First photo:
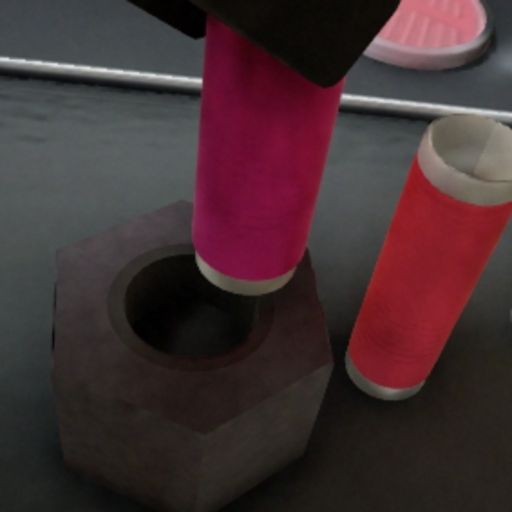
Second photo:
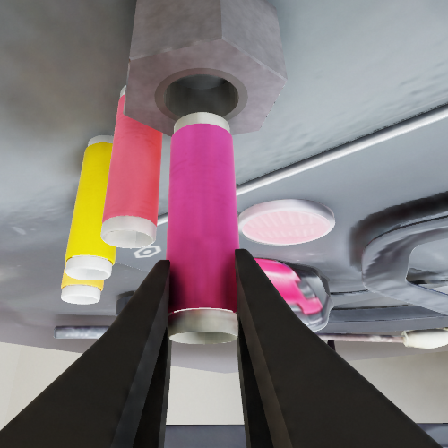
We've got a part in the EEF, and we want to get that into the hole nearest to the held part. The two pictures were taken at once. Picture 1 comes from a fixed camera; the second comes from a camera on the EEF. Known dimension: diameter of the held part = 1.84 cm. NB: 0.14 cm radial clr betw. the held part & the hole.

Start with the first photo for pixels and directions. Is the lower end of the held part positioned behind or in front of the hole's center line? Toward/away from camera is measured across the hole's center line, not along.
Behind
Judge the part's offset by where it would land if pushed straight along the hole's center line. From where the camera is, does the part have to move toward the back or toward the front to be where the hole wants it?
front
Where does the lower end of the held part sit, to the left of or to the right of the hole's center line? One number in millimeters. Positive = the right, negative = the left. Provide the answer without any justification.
8
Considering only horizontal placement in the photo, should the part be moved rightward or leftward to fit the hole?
It should be moved leftward.
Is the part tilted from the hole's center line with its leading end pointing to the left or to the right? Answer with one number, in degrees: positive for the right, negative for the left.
0
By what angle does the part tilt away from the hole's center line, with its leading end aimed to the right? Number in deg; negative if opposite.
0
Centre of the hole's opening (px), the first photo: (192, 303)
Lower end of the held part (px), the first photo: (246, 258)
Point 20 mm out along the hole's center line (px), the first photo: (200, 212)
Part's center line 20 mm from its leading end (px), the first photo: (260, 166)
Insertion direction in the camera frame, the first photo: [-0.15, 0.61, 0.77]
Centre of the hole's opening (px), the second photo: (201, 99)
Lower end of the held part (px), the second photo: (201, 127)
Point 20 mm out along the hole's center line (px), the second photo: (201, 160)
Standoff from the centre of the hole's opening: 1 mm
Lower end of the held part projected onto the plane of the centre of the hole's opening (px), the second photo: (201, 125)
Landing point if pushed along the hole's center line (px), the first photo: (245, 262)
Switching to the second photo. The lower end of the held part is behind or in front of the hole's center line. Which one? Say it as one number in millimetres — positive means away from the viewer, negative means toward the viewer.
13
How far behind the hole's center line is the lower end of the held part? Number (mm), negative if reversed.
13
